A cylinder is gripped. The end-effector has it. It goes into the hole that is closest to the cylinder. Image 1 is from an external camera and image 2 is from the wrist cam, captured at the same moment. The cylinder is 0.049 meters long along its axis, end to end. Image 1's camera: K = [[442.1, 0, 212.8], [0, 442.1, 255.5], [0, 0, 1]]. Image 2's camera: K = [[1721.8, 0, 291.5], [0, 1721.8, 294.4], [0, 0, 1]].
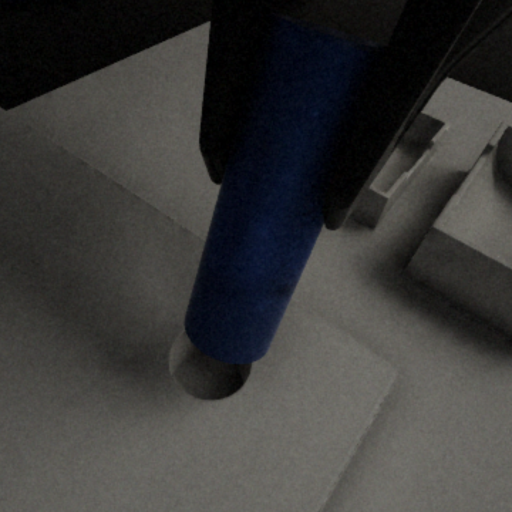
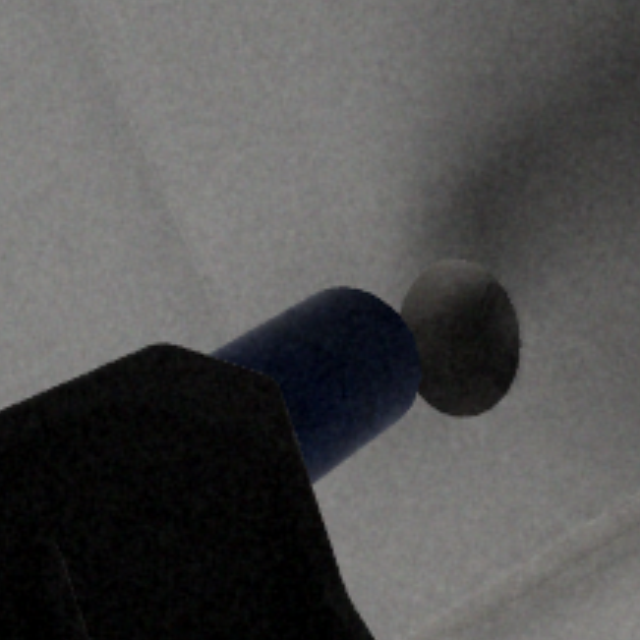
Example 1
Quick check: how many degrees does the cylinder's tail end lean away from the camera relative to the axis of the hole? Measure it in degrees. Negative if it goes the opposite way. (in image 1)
17
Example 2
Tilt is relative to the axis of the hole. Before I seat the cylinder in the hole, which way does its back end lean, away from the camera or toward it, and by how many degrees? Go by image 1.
Away from the camera, by 17 degrees.
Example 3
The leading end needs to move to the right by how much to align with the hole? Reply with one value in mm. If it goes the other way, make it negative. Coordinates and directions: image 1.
-2.1
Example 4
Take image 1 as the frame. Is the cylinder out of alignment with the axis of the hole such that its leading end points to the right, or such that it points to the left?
Left
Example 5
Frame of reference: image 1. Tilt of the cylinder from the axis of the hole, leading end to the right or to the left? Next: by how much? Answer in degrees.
Left, 6°
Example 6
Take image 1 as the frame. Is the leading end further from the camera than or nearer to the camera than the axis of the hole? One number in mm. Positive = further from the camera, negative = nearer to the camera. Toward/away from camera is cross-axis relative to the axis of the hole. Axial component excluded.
-1.3
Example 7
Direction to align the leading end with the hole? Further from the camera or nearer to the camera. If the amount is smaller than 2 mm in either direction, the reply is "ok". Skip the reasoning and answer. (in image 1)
ok
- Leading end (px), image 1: (226, 331)
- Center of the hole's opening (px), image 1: (210, 359)
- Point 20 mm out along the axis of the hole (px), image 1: (219, 304)
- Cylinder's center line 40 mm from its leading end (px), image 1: (305, 106)
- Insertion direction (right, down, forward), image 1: [-0.08, 0.64, 0.77]
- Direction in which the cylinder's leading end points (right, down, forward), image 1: [-0.23, 0.81, 0.54]
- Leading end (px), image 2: (354, 358)
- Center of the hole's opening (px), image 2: (456, 338)
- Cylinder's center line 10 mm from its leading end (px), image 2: (304, 390)
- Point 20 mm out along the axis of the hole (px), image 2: (328, 351)
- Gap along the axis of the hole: 14.0 mm
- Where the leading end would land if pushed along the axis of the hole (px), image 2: (441, 349)
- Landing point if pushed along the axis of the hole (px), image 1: (219, 366)
